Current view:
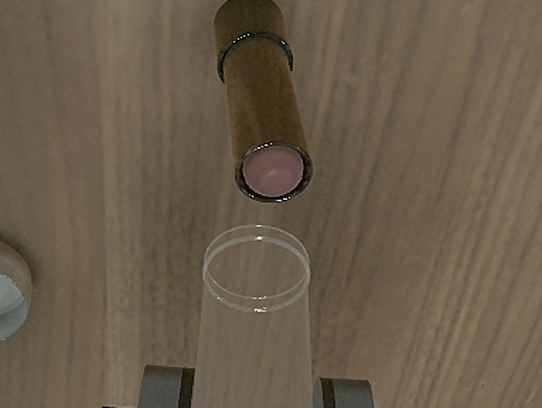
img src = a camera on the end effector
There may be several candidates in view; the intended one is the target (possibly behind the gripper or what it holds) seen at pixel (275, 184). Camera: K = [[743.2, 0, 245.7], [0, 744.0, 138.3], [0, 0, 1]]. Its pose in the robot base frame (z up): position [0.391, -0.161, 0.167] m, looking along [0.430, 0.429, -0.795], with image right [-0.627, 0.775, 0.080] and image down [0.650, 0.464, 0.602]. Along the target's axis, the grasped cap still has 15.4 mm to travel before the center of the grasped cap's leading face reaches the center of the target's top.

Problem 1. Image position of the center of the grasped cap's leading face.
(256, 262)
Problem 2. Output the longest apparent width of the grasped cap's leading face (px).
105 px
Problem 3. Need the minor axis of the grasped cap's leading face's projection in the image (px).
74 px
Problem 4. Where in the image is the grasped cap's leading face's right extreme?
(309, 259)
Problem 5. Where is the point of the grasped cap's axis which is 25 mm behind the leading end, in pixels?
(253, 388)
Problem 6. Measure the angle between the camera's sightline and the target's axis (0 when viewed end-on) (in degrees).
41.2 degrees
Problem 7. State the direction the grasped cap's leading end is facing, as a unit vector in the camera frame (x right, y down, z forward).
[0.03, -0.59, 0.80]
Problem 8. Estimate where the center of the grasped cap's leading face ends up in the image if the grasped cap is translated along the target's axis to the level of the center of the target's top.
(249, 202)
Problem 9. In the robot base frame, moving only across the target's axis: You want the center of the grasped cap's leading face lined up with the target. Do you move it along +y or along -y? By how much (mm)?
+y, 1.3 mm
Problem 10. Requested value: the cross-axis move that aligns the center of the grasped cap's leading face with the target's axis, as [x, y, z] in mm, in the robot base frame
[-6.3, 1.3, 0.0]
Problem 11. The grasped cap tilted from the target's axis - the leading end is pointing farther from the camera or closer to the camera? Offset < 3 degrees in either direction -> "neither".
neither
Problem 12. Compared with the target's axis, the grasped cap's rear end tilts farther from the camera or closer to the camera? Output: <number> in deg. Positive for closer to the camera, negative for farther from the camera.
1.4
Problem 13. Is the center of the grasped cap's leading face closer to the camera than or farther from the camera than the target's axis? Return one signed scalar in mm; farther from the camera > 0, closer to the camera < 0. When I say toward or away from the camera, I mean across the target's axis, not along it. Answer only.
3.5
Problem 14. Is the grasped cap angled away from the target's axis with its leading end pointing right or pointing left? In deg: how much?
right, 6.3 degrees
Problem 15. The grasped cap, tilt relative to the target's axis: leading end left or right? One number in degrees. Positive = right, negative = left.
6.3
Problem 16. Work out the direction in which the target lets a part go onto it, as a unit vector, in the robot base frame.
[0.00, 0.00, -1.00]
